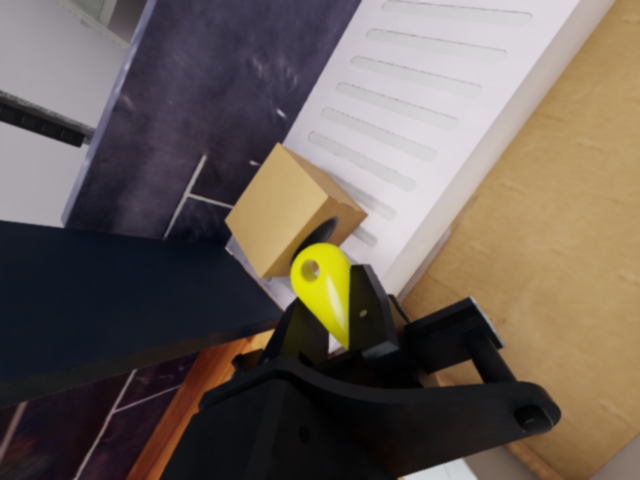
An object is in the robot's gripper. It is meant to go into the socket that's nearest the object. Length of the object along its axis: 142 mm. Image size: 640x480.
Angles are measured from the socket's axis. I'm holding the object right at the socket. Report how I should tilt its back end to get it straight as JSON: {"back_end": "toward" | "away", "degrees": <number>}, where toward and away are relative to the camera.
{"back_end": "toward", "degrees": 10}
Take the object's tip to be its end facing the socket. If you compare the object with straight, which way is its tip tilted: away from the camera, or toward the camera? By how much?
Toward the camera, 10 degrees
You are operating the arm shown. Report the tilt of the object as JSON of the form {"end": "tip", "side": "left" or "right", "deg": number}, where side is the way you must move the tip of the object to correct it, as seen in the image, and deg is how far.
{"end": "tip", "side": "left", "deg": 5}
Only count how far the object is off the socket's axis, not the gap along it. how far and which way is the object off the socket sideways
6 mm left
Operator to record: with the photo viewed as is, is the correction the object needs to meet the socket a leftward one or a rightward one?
Rightward
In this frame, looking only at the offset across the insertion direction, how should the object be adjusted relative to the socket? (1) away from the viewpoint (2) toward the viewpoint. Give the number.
1
